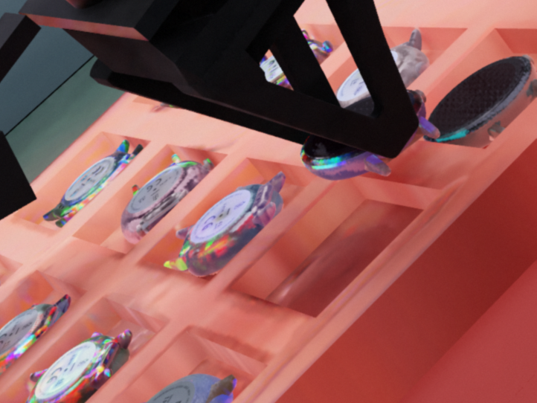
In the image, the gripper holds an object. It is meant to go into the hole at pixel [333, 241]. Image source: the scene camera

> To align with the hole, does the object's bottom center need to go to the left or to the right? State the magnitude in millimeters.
28.0 mm left

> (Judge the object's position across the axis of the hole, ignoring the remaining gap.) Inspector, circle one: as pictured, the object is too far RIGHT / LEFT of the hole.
Right
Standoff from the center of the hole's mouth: 10.8 mm
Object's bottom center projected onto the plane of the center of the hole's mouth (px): x=393, y=176

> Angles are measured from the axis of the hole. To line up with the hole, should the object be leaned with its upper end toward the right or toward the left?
Its upper end should be leaned toward the left.

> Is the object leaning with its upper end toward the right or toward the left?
Its upper end is leaning toward the right.
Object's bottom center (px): x=373, y=151
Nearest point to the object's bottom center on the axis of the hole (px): x=312, y=217

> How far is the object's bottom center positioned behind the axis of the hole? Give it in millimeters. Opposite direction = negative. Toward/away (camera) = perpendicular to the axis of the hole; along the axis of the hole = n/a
11.3
